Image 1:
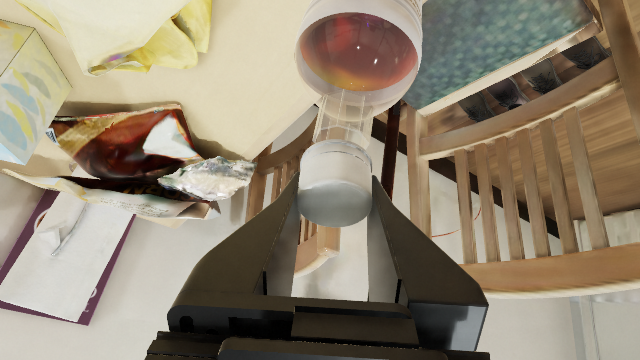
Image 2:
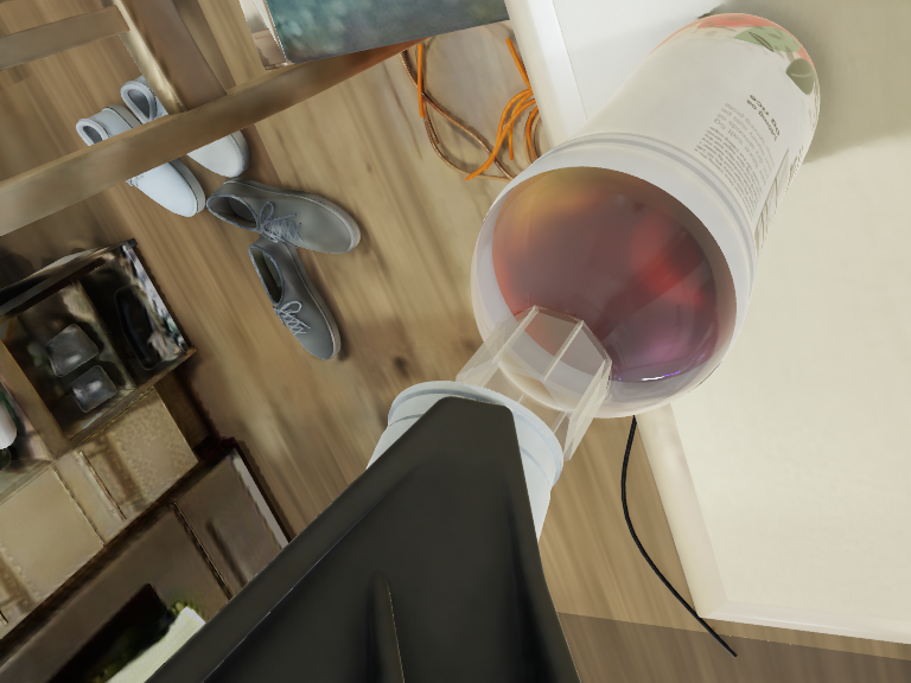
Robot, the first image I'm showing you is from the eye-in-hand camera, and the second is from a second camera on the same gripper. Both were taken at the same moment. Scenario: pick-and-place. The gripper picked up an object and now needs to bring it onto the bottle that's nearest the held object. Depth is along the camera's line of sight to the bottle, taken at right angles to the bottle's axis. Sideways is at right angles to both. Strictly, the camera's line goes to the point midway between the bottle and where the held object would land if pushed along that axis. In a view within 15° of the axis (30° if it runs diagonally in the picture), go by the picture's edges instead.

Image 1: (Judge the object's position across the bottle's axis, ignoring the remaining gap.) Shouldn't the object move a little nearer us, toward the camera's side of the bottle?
Yes
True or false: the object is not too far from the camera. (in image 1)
False
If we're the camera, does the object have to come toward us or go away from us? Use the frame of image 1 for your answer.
toward us
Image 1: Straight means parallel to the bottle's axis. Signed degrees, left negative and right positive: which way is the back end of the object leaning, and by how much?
+6°
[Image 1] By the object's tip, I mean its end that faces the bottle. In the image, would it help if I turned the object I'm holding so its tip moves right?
Yes
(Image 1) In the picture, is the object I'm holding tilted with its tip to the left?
Yes
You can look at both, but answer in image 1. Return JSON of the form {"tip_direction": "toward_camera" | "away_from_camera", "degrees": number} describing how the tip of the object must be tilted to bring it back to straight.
{"tip_direction": "toward_camera", "degrees": 15}
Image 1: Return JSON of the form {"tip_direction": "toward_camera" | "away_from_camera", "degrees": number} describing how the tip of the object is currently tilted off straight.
{"tip_direction": "away_from_camera", "degrees": 15}
